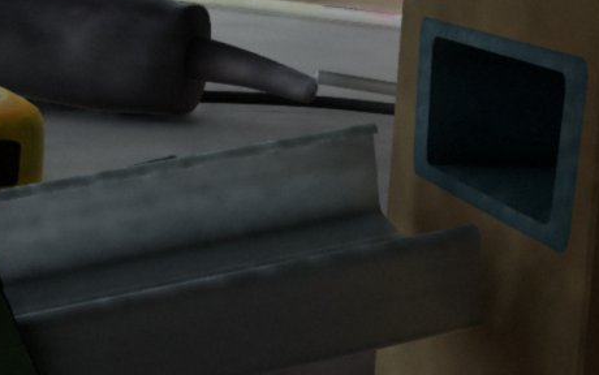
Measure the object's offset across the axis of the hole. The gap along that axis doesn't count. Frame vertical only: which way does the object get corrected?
Toward the top
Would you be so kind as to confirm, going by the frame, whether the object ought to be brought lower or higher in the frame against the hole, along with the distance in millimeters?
Higher, 15 mm
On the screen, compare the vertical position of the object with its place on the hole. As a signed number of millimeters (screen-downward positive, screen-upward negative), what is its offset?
+15 mm
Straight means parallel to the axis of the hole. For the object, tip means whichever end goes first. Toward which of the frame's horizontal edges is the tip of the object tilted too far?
Toward the top edge
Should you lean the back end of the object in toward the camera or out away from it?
toward
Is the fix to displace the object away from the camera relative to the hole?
No
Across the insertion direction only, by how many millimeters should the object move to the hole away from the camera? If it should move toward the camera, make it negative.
-13 mm
